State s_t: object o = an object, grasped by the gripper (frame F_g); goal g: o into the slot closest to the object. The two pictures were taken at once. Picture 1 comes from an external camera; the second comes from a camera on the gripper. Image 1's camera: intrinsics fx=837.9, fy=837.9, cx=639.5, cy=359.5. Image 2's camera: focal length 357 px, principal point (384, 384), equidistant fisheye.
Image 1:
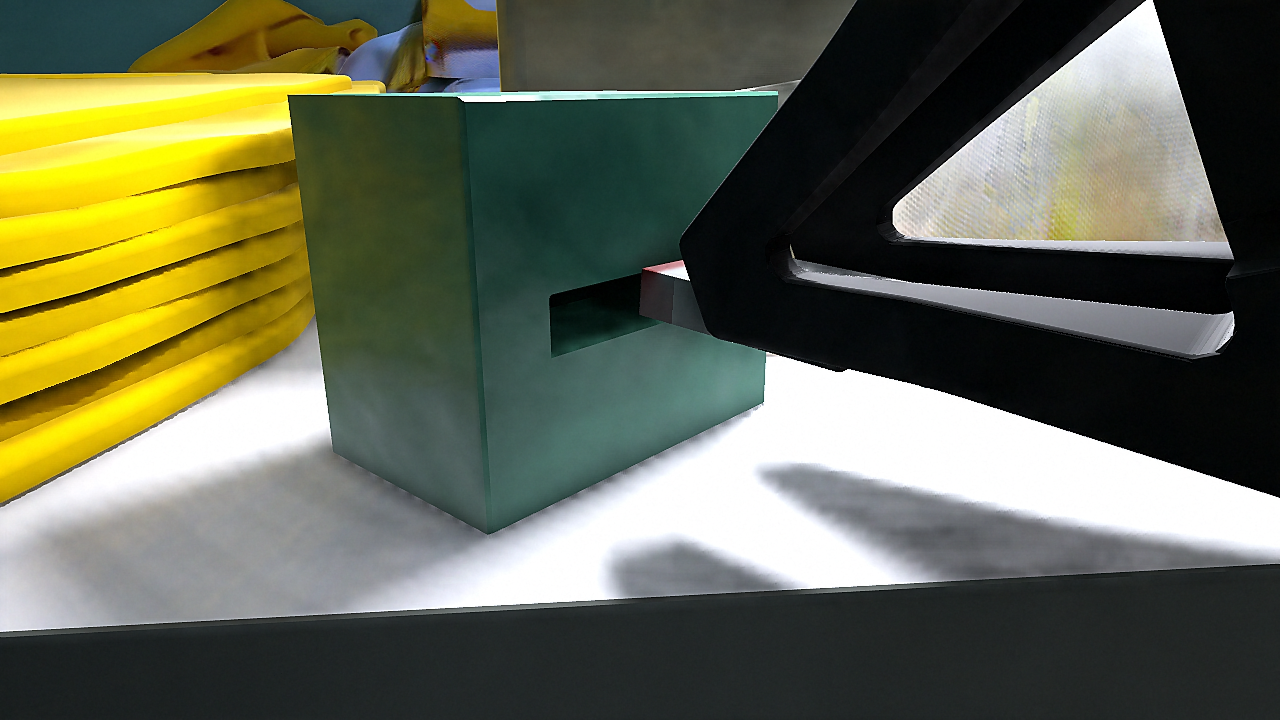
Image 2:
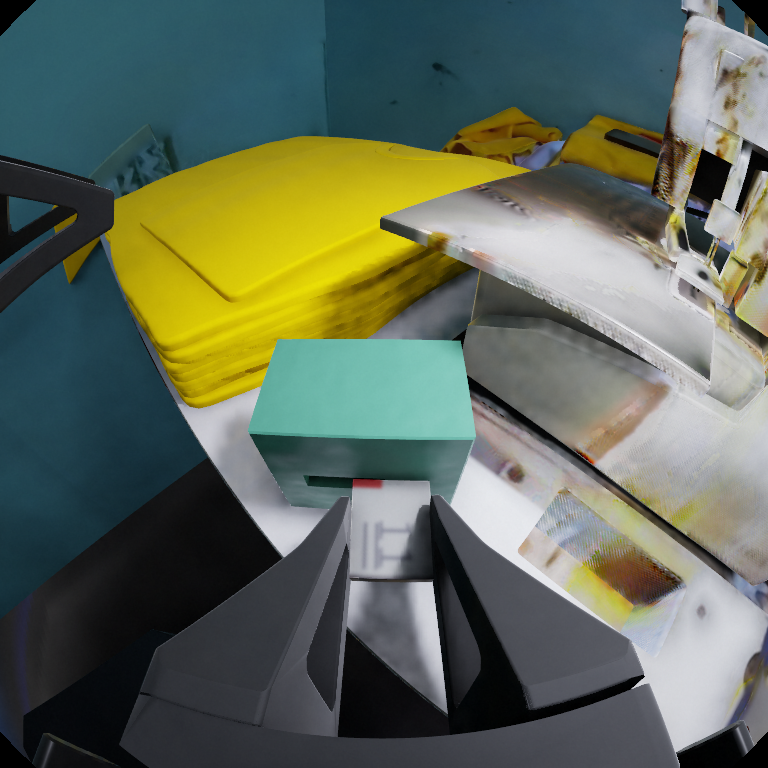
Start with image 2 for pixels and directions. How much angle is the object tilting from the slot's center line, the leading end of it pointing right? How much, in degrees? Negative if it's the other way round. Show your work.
Leading end at (391, 483)
30 mm back along its center line: (388, 571)
If it were straight, that would be at (388, 570)
The difference has a component of 0.7 px right
At about 3.31 px/mm, that's 0.7 / 3.31 = 0.2 mm
Its rear end leans asin(0.2 / 30) = 0° that way
Answer: 0
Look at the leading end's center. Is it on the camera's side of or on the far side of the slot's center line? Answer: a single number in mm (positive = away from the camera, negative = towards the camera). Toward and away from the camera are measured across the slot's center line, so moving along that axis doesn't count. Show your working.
Image 2: leading end at (391, 483), slot at (344, 482)
Image 1: leading end at (692, 278), slot at (621, 307)
Let g be the gap along the axis, d the offset away from image 2's camera, and s the offset to the right in image 2
s ≈ 15.7 mm
In image 2 it looks -1.3 mm out along the axis: 0.9 g + 0.43 d - 0.03 s = -1.3
In image 1 it looks -6.8 mm across the axis (down is positive): 0.97 d - 0.26 s = -6.8
Solving: g = 0.4 mm, d = -2.8 mm
Answer: -2.8
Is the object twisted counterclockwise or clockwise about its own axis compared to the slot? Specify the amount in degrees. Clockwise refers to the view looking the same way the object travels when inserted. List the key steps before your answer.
Across its leading end, its midline runs from (353, 482) to (428, 484)
Matched to the slot, that would run from (353, 482) to (428, 483)
So it's rolled about 1° clockwise
Answer: 1° clockwise
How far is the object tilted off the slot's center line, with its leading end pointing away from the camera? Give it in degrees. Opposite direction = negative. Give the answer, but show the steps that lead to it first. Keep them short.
Leading end at (391, 483)
30 mm back along its center line: (388, 571)
If it were straight, that would be at (388, 570)
The difference has a component of 1.1 px away from the camera
At about 0.68 px/mm, that's 1.1 / 0.68 = 1.6 mm
Its rear end leans asin(1.6 / 30) = 3° that way, so its leading end points towards the camera
Answer: -3
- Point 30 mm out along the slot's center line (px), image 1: (802, 348)
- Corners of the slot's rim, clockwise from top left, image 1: (548, 295), (682, 262), (682, 316), (551, 358)
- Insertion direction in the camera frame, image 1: [-0.75, -0.21, 0.63]
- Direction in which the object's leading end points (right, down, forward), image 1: [-0.75, -0.26, 0.61]
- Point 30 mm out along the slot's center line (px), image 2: (336, 567)
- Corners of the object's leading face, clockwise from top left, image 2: (352, 478), (429, 480), (427, 488), (354, 486)
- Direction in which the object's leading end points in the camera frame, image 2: [0.03, -0.78, 0.62]
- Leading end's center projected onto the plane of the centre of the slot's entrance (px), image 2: (391, 482)
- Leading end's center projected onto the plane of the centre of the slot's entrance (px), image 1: (690, 278)
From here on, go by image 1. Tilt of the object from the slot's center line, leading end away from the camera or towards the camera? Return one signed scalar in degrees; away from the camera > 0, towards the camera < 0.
-1
